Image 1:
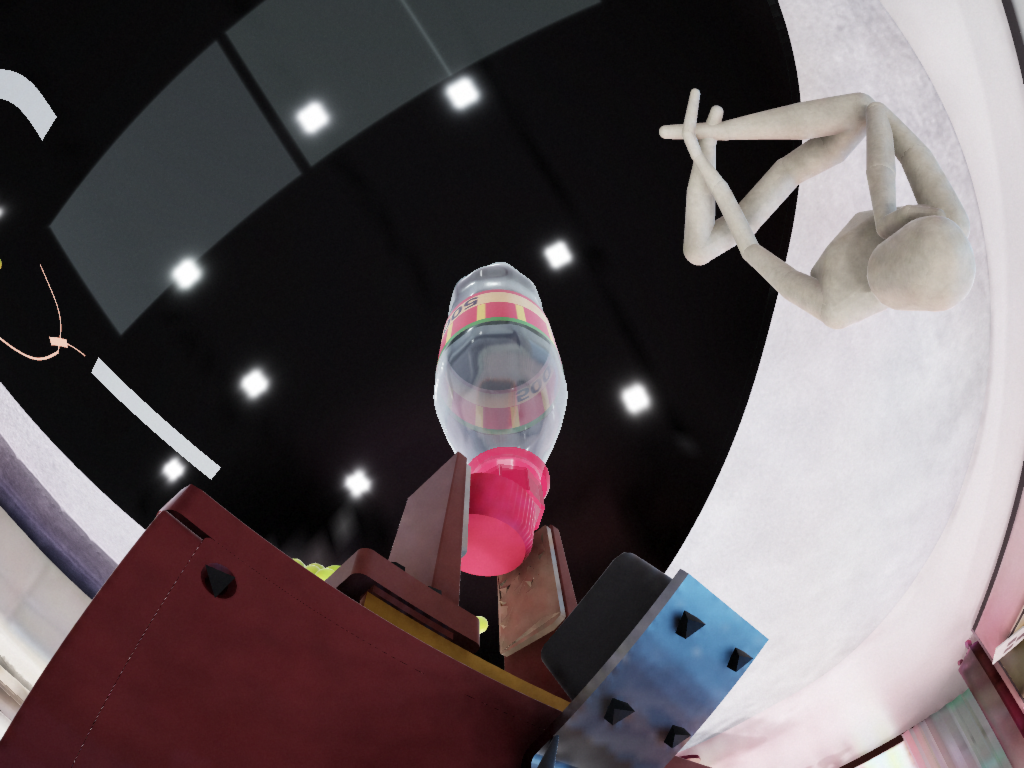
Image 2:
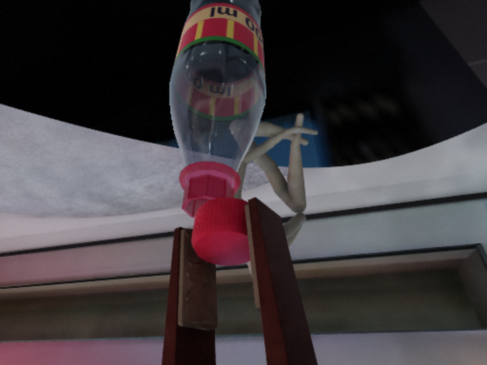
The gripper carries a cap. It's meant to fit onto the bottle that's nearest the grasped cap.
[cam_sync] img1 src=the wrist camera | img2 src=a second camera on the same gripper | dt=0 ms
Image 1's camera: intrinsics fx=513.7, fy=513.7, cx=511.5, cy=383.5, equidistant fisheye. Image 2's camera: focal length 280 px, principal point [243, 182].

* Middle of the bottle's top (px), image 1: [508, 514]
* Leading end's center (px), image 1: [487, 509]
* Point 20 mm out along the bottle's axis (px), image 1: [510, 558]
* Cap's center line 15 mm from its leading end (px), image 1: [479, 544]
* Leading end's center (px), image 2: [228, 219]
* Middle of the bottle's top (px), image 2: [207, 209]
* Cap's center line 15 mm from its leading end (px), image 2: [226, 247]
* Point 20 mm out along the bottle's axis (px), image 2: [203, 248]
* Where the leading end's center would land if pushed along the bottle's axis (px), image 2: [228, 204]
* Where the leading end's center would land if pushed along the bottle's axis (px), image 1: [487, 494]

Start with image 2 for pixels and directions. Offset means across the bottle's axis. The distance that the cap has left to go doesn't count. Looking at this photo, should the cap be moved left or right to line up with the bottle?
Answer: It should be moved left.

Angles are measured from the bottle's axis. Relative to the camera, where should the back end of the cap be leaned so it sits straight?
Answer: Away from the camera

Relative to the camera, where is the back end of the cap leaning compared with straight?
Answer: Toward the camera

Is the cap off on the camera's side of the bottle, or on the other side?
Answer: the camera's side

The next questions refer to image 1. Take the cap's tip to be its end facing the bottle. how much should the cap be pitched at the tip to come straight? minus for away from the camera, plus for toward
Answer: -2°

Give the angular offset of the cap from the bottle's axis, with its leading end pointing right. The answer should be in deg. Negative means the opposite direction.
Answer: 10
